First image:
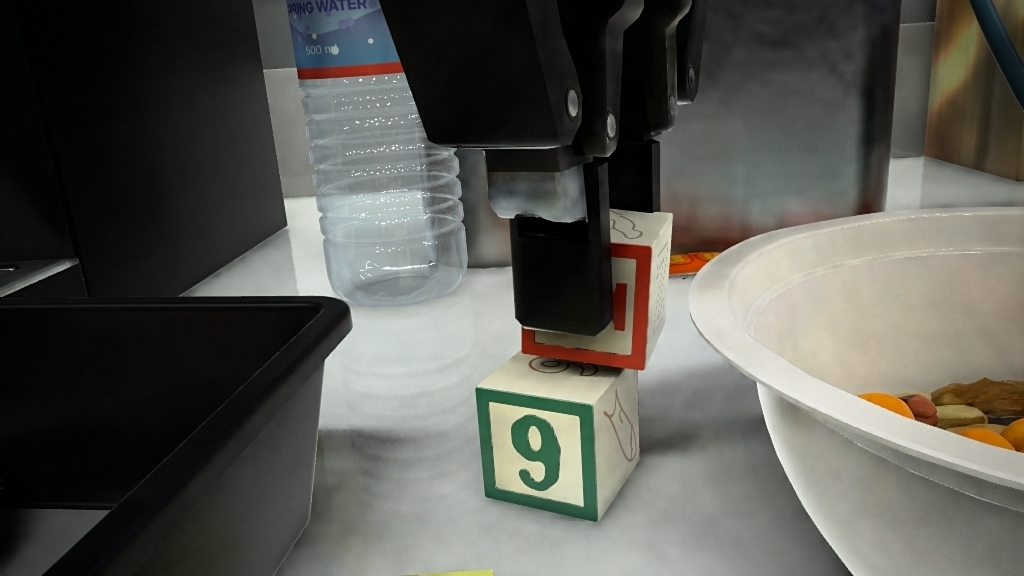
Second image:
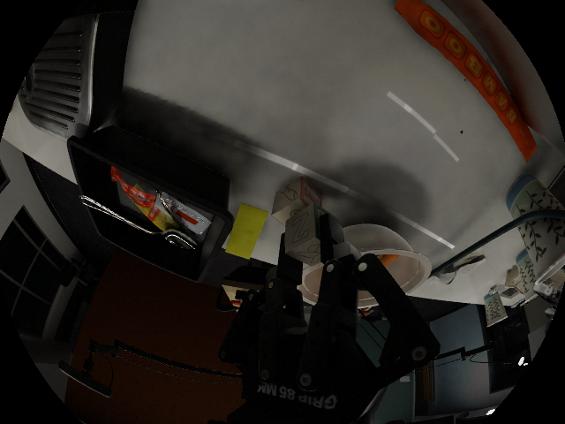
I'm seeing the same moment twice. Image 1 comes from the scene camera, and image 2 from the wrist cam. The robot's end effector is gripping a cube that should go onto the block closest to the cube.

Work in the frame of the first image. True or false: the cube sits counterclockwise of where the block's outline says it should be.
True.

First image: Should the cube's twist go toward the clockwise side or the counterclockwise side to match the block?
clockwise

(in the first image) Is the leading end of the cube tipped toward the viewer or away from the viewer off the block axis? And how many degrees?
Away, 2 degrees

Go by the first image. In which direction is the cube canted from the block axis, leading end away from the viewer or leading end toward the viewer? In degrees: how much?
Away, 2 degrees

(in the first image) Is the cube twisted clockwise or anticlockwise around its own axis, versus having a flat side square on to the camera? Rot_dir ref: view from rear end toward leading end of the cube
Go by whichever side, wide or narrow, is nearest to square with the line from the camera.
Clockwise

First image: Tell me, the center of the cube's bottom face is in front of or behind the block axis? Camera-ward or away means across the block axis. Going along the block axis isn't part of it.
Behind

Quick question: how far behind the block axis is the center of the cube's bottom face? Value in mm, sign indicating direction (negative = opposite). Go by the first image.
8.7

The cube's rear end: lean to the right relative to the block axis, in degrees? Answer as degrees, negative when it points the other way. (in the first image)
4

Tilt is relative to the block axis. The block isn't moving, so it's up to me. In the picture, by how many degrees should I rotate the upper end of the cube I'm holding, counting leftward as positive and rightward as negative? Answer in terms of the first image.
4°
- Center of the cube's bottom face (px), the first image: (596, 337)
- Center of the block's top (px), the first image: (558, 369)
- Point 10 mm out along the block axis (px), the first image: (556, 330)
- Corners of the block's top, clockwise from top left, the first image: (473, 386), (530, 340), (638, 353), (593, 405)
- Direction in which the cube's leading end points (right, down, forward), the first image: [0.00, 0.94, 0.34]
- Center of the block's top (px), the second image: (296, 218)
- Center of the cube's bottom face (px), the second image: (312, 220)
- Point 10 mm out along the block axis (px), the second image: (296, 227)
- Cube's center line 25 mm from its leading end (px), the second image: (313, 248)
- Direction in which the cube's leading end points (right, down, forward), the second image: [0.06, -0.77, 0.64]
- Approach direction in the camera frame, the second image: [0.10, -0.72, 0.69]
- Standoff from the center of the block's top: 4.3 mm
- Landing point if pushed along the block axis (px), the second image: (312, 216)
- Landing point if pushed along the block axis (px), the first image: (597, 354)

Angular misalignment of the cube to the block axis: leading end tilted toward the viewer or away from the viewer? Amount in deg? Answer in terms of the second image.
Toward, 4 degrees

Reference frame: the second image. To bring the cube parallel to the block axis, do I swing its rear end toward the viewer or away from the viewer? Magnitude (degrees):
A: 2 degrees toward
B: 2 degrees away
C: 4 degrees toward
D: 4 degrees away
C
